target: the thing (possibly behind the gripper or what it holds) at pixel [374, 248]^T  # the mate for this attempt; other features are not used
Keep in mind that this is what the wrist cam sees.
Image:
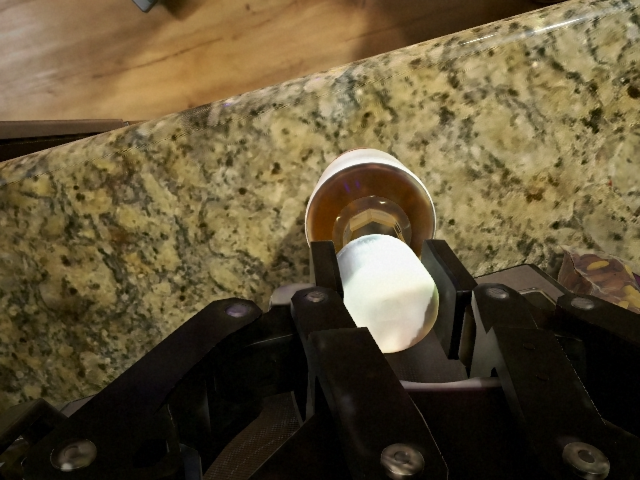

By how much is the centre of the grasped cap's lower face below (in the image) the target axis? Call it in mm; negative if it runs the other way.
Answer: 0
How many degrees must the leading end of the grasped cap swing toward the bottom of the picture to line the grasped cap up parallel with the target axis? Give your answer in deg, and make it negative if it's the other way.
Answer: 7
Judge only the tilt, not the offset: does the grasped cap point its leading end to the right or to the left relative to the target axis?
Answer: Left
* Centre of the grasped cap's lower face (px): [374, 277]
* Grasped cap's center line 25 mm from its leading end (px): [388, 313]
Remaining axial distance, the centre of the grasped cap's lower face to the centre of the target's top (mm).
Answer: Hard to tell from nearly end-on: roughly 22 to 44 mm. A look from the side would help.
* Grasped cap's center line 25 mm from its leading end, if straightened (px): [379, 304]
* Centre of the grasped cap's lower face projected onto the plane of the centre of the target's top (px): [369, 249]
